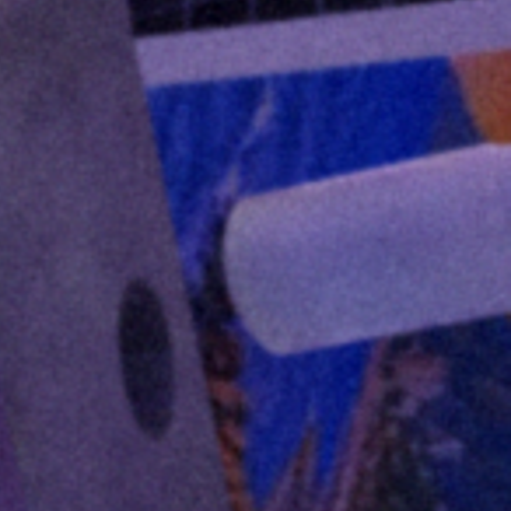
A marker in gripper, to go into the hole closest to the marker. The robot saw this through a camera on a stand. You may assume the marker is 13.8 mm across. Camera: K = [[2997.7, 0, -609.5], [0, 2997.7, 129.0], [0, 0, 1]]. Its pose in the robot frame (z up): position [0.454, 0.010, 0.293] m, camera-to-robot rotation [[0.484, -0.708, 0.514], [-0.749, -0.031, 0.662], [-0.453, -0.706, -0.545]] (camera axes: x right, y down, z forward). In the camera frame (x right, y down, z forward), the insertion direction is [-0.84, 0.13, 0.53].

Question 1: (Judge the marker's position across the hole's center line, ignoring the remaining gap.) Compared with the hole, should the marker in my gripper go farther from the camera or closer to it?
It should go farther from the camera.
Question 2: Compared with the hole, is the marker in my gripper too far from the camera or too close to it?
It's too close to the camera.
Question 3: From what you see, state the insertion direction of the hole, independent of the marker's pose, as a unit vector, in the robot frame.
[-0.23, 0.97, 0.00]
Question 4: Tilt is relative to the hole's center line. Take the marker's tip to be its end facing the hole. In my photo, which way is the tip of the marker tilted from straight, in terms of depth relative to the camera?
Away from the camera
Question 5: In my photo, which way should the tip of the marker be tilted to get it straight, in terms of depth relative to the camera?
Toward the camera
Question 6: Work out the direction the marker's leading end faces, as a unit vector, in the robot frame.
[-0.23, 0.96, -0.14]
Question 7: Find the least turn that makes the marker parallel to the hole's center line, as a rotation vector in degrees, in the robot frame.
[8, 2, 0]
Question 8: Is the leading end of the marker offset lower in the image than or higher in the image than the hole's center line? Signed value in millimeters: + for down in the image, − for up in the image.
-6
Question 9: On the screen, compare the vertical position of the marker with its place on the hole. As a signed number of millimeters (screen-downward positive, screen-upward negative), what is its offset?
-6 mm
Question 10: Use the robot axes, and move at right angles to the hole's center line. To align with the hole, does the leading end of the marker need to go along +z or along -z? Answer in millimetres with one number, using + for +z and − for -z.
-9
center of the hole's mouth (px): [147, 358]
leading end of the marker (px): [250, 278]
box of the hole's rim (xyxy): [118, 276, 174, 440]
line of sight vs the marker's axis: 68°
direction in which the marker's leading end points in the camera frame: [-0.77, 0.23, 0.60]
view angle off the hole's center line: 72°
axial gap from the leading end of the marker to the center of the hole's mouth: 12 mm
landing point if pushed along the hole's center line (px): [115, 293]
